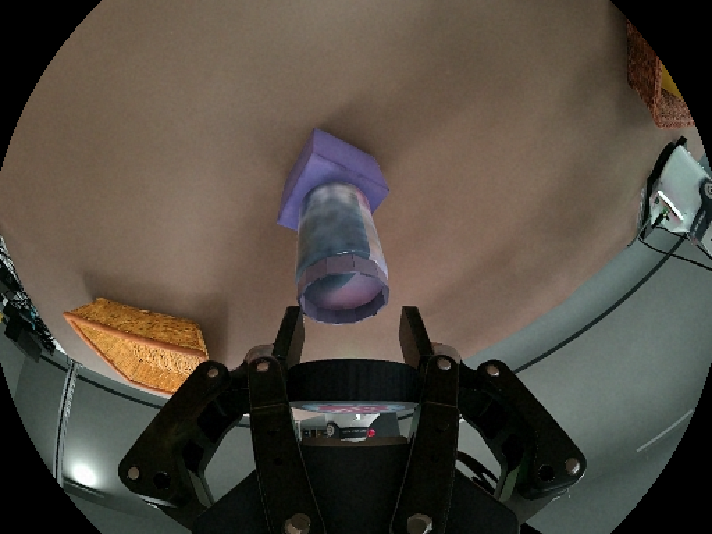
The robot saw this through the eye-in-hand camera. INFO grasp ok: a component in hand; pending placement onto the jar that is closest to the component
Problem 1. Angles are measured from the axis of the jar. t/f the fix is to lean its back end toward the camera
true

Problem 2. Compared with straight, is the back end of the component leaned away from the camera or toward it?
Away from the camera

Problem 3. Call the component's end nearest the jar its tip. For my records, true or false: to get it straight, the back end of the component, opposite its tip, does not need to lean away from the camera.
True

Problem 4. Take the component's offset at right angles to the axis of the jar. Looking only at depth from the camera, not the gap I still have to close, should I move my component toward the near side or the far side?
Toward the far side.

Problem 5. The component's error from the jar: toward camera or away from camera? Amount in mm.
Toward camera, 2.6 mm.

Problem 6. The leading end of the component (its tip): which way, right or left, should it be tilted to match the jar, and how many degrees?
Left, 7°

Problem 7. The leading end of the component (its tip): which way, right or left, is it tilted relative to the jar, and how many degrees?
Right, 7°
